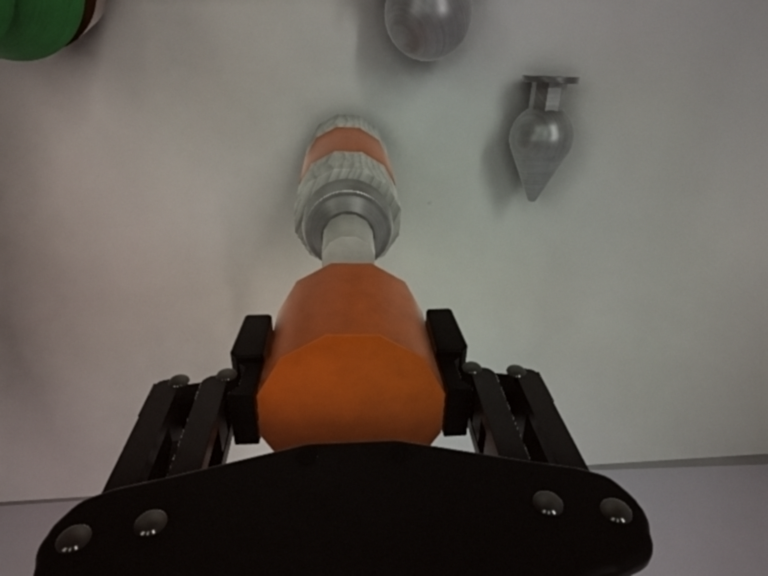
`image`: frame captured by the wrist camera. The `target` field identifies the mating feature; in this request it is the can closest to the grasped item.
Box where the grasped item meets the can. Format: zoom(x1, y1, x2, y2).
zoom(230, 120, 590, 480)
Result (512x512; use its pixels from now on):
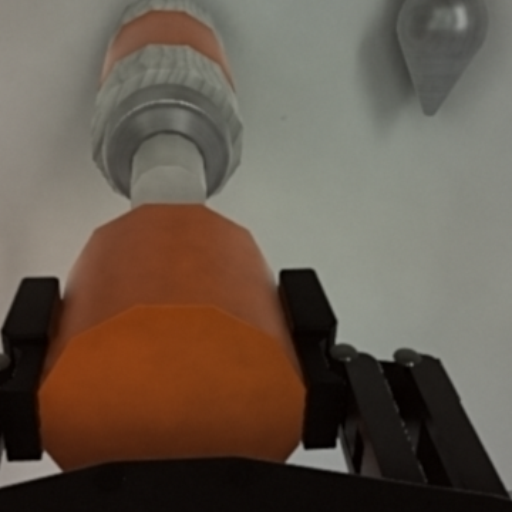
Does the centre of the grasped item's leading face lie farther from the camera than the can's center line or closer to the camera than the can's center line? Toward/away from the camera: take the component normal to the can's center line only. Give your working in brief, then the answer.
Leading end at (171, 296), can at (168, 200)
Gap along the axis ≈ 30.2 mm
Pushed straight on, it lands at (170, 224)
Its miss has a component of 24.4 px farther from the camera
Scale that way ≈ 3.63 px/mm
Offset = 24.4 / 3.63 = 6.7 mm
So: farther
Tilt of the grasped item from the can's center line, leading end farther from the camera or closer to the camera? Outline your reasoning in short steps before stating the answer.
If it were straight, the grasped item would be seen about 35° from end-on
It's seen about 29° from end-on
Its back end leans 35 - 29 = 6° closer to the camera, so its leading end points farther from the camera
So: farther
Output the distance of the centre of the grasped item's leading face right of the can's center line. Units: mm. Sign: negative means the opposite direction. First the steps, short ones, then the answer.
Leading end at (171, 296), can at (168, 200)
Gap along the axis ≈ 30.2 mm
Pushed straight on, it lands at (170, 224)
Its miss has a component of 1.7 px right
Scale that way ≈ 4.14 px/mm
Offset = 1.7 / 4.14 = 0.4 mm
So: 0.4
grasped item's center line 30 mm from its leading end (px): (172, 382)
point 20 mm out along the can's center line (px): (169, 243)
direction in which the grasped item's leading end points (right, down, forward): [-0.06, -0.42, 0.90]
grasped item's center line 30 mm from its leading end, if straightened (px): (173, 396)
